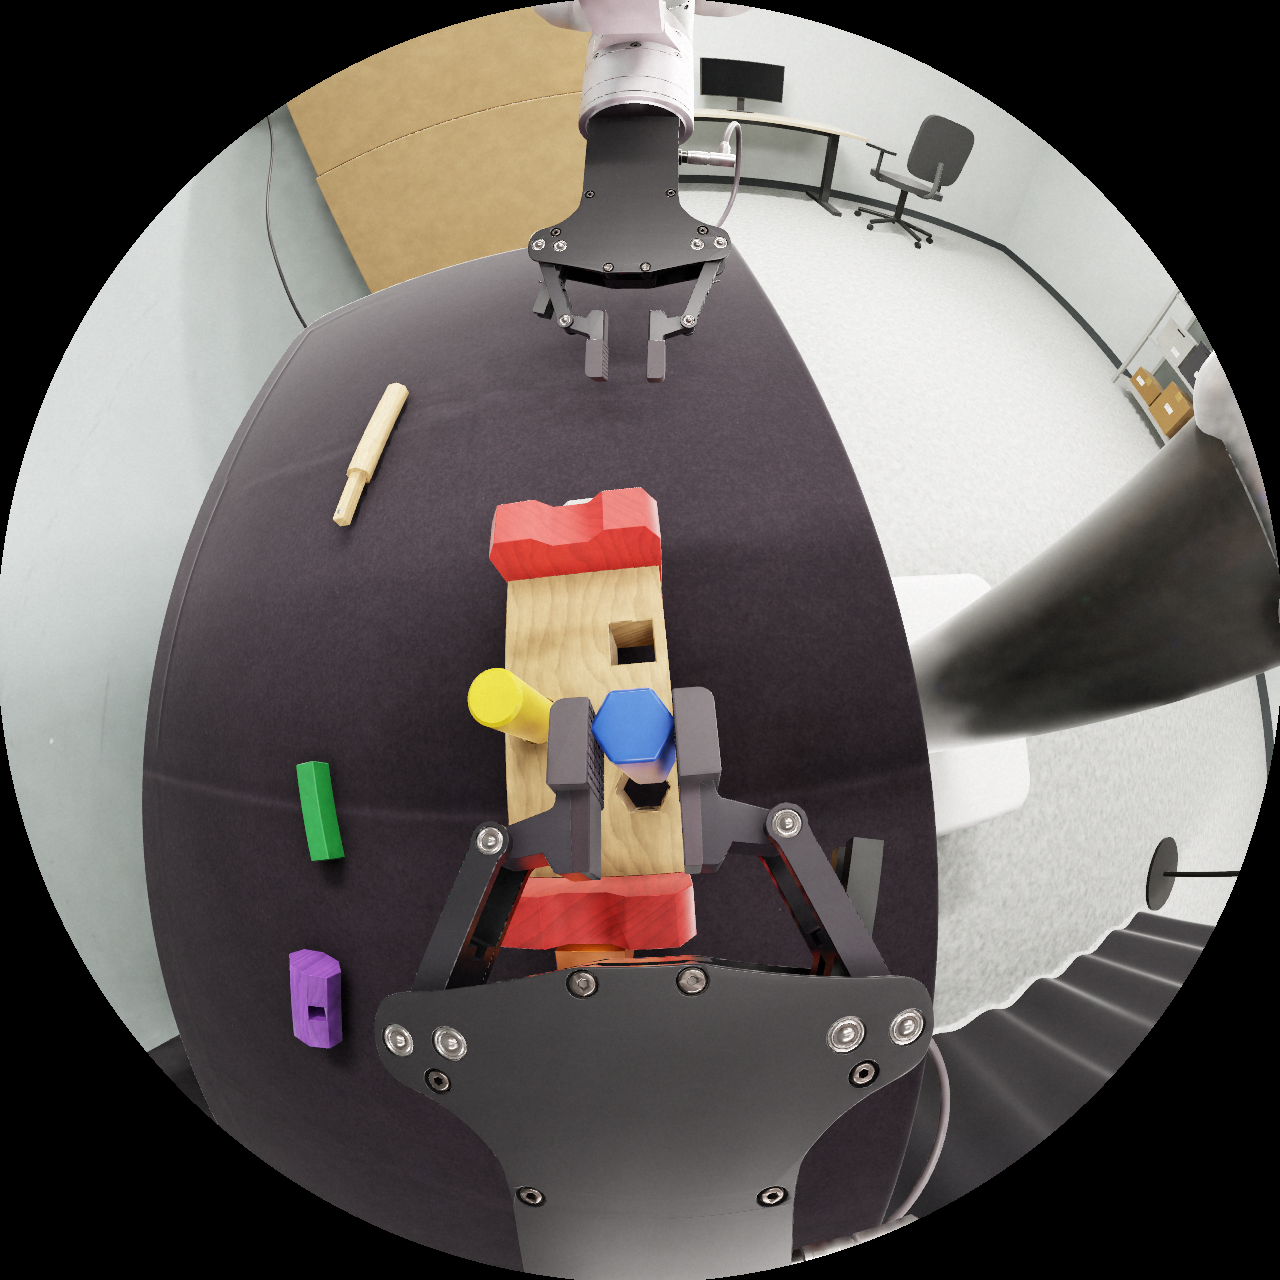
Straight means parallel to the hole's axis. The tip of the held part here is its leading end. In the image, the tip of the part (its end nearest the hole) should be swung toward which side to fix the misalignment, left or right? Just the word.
left
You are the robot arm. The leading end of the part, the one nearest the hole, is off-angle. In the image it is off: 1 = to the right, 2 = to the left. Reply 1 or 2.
1
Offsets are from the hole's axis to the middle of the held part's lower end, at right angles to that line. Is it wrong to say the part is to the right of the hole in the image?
No
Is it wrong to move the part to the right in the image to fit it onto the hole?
Yes
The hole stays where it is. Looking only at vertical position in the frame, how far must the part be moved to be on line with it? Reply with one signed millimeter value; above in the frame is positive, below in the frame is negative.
-9.0 mm
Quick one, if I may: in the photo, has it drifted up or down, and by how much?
Up, 9.0 mm
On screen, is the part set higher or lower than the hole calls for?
higher
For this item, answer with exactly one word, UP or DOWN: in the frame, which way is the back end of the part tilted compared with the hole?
UP
